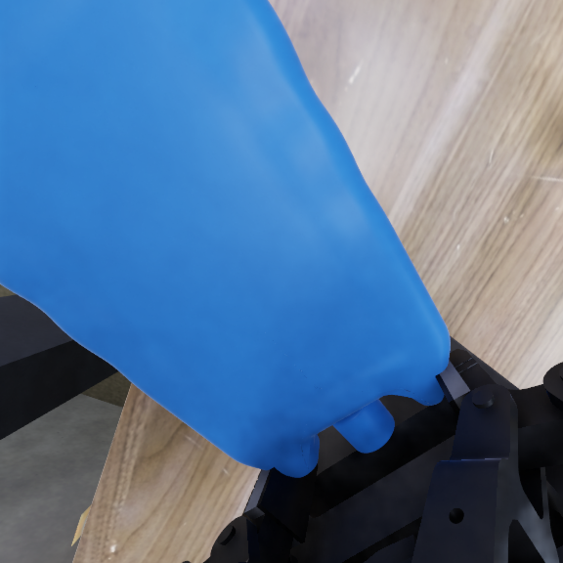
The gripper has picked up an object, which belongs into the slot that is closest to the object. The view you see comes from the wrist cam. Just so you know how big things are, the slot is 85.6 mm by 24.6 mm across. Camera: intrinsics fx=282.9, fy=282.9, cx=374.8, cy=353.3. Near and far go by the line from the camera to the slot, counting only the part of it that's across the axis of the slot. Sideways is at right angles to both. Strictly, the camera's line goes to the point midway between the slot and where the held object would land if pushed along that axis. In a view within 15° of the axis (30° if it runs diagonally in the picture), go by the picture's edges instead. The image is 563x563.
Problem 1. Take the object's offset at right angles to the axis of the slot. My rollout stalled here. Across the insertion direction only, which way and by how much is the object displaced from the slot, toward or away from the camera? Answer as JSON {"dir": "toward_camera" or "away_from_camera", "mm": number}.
{"dir": "toward_camera", "mm": 5.2}
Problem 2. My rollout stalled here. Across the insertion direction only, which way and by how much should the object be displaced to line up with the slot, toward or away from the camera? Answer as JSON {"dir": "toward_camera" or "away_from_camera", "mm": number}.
{"dir": "away_from_camera", "mm": 5.2}
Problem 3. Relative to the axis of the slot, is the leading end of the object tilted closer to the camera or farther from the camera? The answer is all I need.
farther
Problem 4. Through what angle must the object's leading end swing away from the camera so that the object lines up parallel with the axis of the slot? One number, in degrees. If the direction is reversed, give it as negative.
-4
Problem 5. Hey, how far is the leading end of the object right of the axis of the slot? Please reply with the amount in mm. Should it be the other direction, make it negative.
0.2
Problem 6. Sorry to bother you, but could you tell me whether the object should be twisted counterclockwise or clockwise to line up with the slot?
Counterclockwise
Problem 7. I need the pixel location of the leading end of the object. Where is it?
(374, 432)
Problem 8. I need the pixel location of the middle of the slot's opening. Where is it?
(388, 450)
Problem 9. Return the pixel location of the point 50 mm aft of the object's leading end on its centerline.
(294, 340)
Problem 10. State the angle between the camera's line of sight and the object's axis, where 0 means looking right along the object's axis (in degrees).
52 degrees
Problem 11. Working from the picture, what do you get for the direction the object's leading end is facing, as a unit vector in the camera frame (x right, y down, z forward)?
[0.52, 0.73, 0.44]
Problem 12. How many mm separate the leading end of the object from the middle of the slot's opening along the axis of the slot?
15.1 mm
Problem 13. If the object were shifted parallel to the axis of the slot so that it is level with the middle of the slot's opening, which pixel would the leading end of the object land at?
(393, 456)
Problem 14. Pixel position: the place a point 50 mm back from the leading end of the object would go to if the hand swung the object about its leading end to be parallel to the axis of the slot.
(296, 335)
